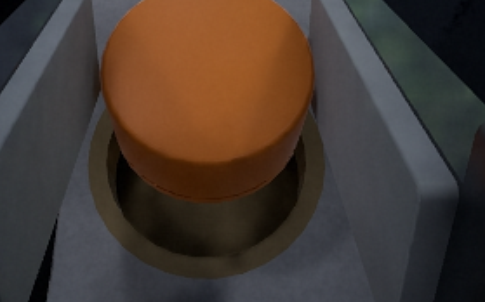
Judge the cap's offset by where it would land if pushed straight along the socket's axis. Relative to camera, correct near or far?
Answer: Near

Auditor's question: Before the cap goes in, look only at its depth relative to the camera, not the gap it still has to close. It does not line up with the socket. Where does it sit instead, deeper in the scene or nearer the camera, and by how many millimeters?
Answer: Deeper in the scene, 3.8 mm

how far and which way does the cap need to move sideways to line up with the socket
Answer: 0.7 mm left

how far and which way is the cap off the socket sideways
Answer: 0.7 mm right

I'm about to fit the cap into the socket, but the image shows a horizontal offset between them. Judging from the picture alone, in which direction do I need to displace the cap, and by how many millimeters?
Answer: Left, 0.7 mm.
